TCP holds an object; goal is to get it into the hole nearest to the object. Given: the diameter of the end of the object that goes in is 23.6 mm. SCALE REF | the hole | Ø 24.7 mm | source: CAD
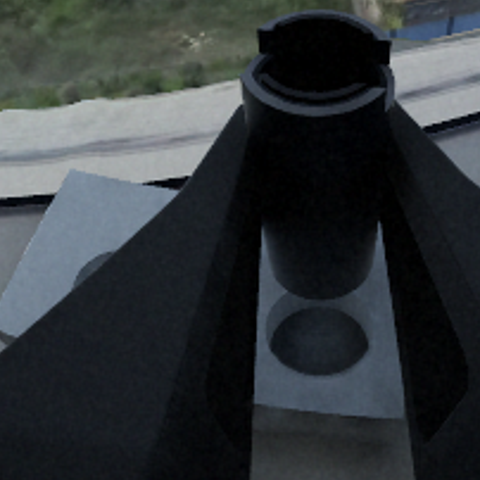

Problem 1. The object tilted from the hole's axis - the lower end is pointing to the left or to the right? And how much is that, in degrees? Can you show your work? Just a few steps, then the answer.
Lower end at (321, 255)
50 mm back along its center line: (318, 106)
If it were straight, that would be at (321, 102)
The difference has a component of 2.8 px to the left
At about 6.24 px/mm, that's 2.8 / 6.24 = 0.4 mm
Its tail end leans asin(0.4 / 50) = 0° that way
So: 0°

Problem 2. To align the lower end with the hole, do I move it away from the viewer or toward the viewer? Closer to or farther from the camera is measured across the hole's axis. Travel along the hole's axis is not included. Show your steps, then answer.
Lower end at (321, 255), hole at (319, 327)
Gap along the axis ≈ 13.3 mm
Pushed straight in, it lands at (320, 281)
Its miss has a component of 46.4 px away from the viewer
Scale that way ≈ 3.64 px/mm
Offset = 46.4 / 3.64 = 12.7 mm
So: Toward

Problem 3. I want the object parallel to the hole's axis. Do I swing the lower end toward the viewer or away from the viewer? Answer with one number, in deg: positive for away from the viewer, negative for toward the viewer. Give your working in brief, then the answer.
If it were straight, the object would be seen about 30° from end-on
It's seen about 28° from end-on
Its tail end leans 30 - 28 = 2° toward the viewer, so its lower end points away from the viewer
So: -2

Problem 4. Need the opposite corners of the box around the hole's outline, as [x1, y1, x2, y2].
[265, 283, 373, 375]

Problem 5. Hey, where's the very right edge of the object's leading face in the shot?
(373, 254)

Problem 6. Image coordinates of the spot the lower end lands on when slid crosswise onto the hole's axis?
(319, 305)
